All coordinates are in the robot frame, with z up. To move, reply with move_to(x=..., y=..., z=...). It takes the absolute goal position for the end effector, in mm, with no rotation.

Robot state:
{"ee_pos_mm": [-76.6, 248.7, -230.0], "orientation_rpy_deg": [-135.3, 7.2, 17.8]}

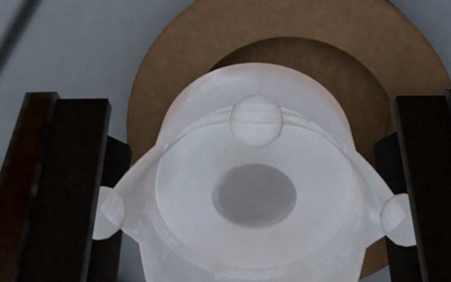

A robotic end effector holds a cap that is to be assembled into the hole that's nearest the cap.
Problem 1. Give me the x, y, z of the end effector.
[-76.6, 248.7, -230.0]
